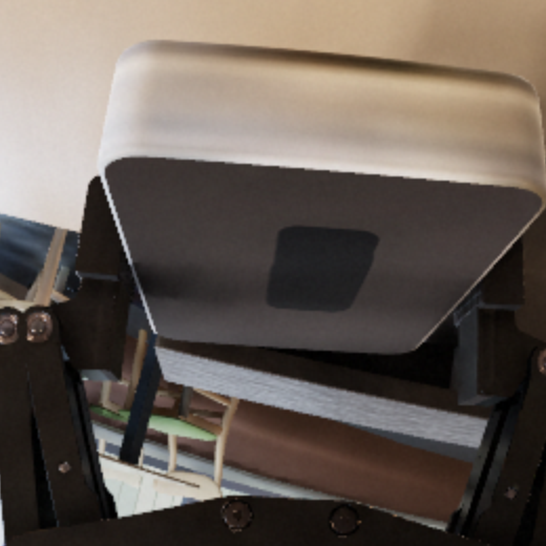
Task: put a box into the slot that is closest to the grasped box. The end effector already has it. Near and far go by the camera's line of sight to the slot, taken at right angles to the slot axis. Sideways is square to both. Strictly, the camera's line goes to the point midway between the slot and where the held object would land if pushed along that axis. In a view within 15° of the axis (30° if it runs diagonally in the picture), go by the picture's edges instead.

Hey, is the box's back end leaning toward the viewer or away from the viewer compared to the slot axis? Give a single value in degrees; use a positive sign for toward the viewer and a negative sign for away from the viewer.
0

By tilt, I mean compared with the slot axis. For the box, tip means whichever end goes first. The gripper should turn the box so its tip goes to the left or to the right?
So the tip goes to the left.

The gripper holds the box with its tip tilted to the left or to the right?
The tip is tilted to the right.

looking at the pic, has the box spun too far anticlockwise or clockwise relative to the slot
anticlockwise
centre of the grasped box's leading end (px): [286, 312]
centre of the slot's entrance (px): [367, 329]
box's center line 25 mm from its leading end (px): [294, 276]
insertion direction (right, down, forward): [-0.13, 0.36, 0.93]
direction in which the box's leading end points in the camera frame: [-0.11, 0.37, 0.92]
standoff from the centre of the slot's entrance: 0.0027 m
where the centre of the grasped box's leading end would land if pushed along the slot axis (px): [285, 315]
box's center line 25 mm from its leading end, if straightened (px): [297, 278]
